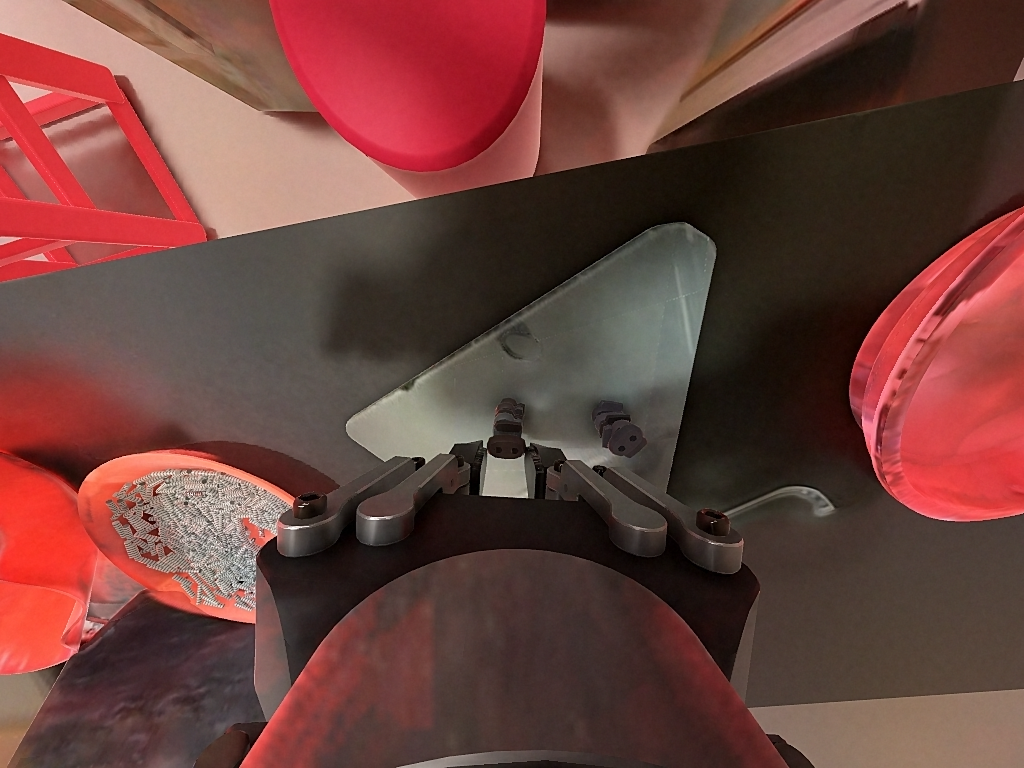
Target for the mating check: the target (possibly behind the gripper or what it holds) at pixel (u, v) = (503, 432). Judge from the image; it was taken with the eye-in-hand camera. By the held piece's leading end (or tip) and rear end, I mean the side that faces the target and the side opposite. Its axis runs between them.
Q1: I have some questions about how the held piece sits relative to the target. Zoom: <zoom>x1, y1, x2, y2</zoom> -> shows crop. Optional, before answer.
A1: <zoom>460, 360, 560, 460</zoom>
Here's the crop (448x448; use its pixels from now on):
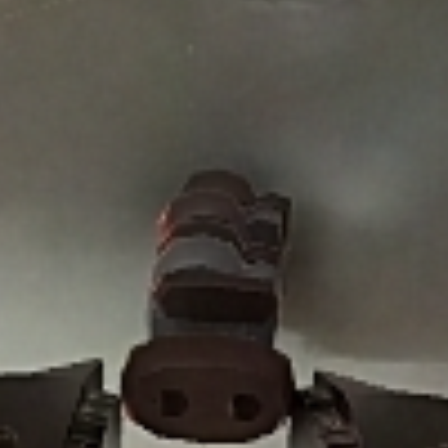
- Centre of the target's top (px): (196, 326)
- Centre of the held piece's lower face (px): (208, 370)
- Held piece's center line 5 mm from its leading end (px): (208, 394)
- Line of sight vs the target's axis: 33°
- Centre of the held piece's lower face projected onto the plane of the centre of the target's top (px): (209, 328)
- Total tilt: 2°
